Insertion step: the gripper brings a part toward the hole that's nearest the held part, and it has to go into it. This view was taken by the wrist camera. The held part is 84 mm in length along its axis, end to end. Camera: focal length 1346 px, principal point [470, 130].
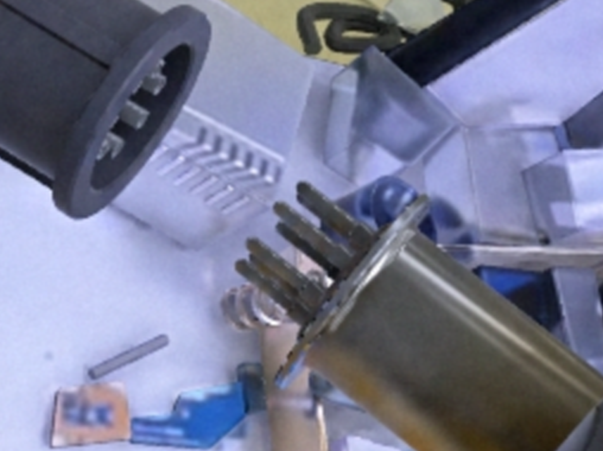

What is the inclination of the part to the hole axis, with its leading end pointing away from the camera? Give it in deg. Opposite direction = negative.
1
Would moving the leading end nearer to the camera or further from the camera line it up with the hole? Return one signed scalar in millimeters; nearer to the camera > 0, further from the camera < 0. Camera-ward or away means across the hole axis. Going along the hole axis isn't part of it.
-1.8
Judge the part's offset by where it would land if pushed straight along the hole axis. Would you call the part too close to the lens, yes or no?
Yes
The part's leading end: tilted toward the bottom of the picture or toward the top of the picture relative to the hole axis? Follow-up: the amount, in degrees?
6° up
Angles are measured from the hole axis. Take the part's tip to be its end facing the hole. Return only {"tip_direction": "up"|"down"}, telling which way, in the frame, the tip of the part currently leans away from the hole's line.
{"tip_direction": "up"}
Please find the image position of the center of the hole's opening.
[143, 118]
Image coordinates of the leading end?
[269, 222]
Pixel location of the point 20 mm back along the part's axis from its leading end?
[398, 324]
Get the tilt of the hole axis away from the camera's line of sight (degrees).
76
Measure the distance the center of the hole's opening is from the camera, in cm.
17.1 cm
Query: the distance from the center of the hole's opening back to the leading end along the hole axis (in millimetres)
20.4
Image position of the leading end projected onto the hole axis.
[283, 204]
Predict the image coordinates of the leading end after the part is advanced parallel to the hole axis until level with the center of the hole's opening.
[128, 135]
